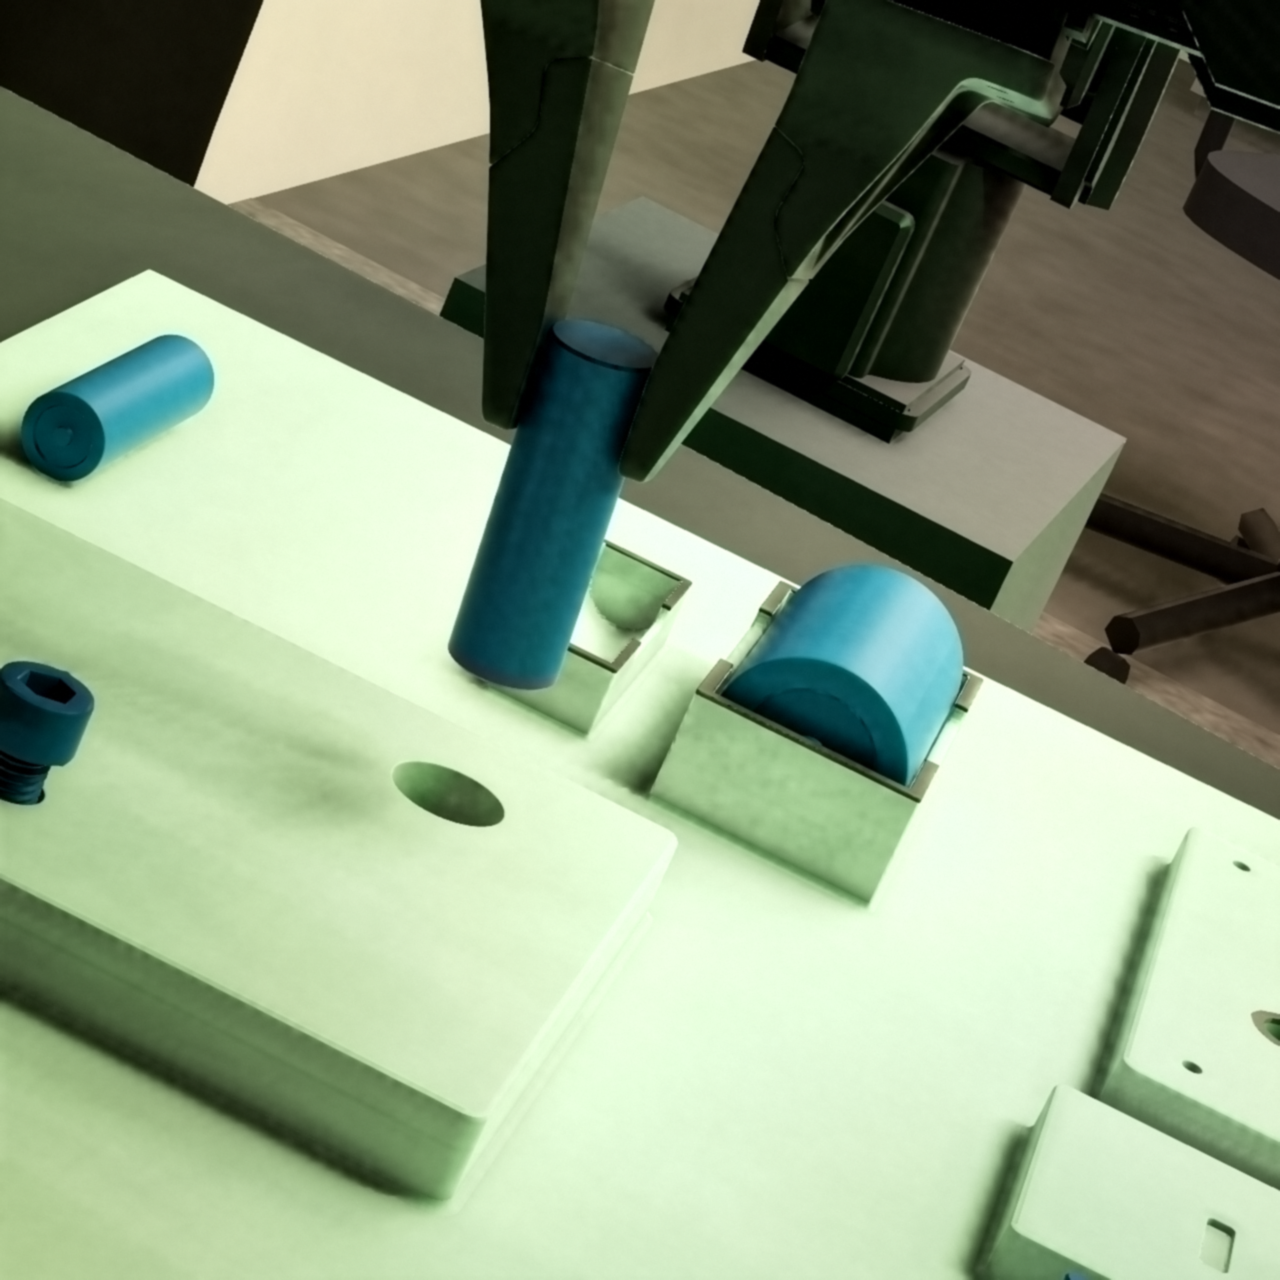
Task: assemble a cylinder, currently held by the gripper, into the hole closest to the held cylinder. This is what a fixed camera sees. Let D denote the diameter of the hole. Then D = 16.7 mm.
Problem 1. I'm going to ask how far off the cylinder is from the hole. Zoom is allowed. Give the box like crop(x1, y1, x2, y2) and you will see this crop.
crop(60, 220, 800, 960)
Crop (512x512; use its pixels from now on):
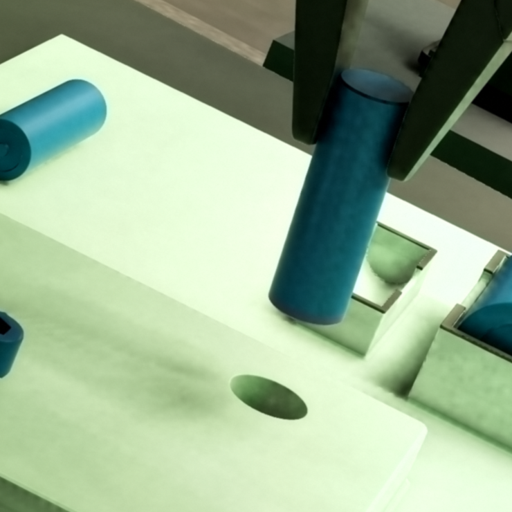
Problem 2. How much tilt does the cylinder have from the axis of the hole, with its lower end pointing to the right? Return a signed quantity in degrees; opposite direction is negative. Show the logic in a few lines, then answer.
Lower end at (305, 307)
30 mm back along its center line: (349, 174)
If it were straight, that would be at (361, 177)
The difference has a component of 12.9 px to the left
At about 5.08 px/mm, that's 12.9 / 5.08 = 2.5 mm
Its top leans asin(2.5 / 30) = 5° that way, so its lower end points to the right
=> 5
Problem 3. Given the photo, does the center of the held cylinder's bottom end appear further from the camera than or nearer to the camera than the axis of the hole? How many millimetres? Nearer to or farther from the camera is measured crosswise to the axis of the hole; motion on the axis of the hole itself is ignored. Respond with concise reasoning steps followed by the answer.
Lower end at (305, 307), hole at (268, 396)
Gap along the axis ≈ 20.5 mm
Pushed straight in, it lands at (268, 392)
Its miss has a component of 3.3 px further from the camera
Scale that way ≈ 1.98 px/mm
Offset = 3.3 / 1.98 = 1.7 mm
=> further, 1.7 mm
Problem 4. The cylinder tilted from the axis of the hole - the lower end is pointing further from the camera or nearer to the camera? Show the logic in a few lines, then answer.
Lower end at (305, 307)
30 mm back along its center line: (349, 174)
If it were straight, that would be at (361, 177)
The difference has a component of 1.9 px nearer to the camera
At about 1.61 px/mm, that's 1.9 / 1.61 = 1.2 mm
Its top leans asin(1.2 / 30) = 2° that way, so its lower end points further from the camera
=> further
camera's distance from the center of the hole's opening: 51.2 cm
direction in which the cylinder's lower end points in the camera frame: [-0.30, 0.87, 0.39]
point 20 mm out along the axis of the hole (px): (305, 312)
